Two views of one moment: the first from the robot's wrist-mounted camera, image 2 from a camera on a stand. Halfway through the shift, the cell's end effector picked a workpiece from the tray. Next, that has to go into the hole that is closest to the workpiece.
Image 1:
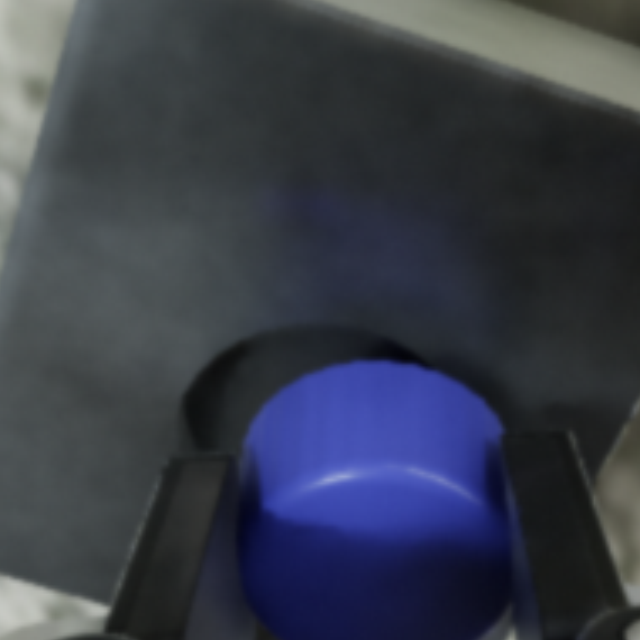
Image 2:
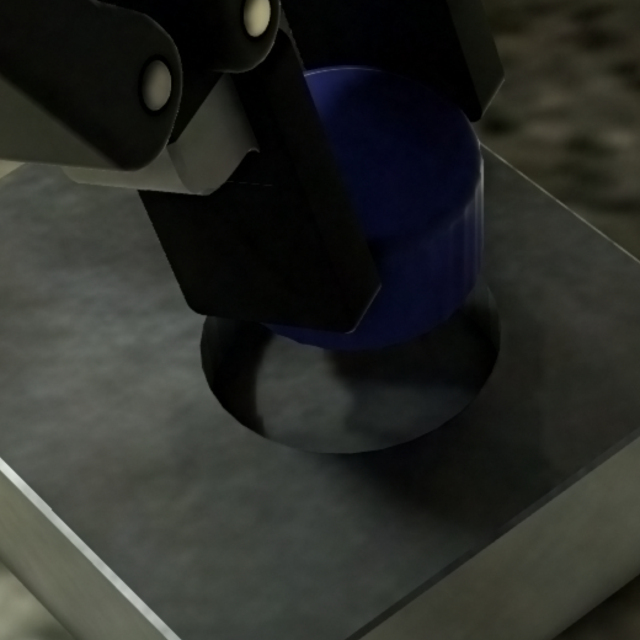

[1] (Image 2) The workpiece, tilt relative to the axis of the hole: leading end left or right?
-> left

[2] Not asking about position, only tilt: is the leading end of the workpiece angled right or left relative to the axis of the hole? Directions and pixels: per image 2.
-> left

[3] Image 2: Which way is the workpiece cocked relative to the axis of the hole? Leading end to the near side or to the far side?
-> far side

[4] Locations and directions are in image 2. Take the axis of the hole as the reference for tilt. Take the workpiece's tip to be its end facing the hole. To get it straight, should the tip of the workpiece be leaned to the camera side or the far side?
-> Lean it 3° to the camera side.

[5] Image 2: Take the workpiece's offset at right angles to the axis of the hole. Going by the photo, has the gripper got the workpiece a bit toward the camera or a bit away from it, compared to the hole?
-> A bit away from the camera, 7 mm.

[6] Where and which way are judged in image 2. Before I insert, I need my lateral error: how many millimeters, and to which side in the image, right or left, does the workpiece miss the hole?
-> 1 mm, right

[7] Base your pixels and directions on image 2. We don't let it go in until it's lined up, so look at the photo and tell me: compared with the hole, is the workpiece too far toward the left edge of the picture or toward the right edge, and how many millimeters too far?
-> Toward the right edge, 1 mm
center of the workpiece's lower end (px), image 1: [375, 469]
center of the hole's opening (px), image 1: [319, 450]
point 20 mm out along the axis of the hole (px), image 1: [314, 564]
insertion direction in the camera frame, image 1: [0.06, -0.43, 0.90]
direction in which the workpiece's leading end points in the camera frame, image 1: [0.05, -0.50, 0.86]
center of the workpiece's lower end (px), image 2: [351, 249]
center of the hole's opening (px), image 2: [349, 336]
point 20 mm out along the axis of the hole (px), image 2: [334, 219]
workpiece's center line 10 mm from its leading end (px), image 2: [350, 191]
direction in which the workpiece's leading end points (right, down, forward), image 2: [0.07, 0.64, 0.77]
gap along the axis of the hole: 7 mm
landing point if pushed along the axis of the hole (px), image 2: [356, 291]
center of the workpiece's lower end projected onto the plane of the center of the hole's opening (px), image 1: [375, 431]

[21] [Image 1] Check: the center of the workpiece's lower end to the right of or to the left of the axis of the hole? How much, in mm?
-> 7 mm right
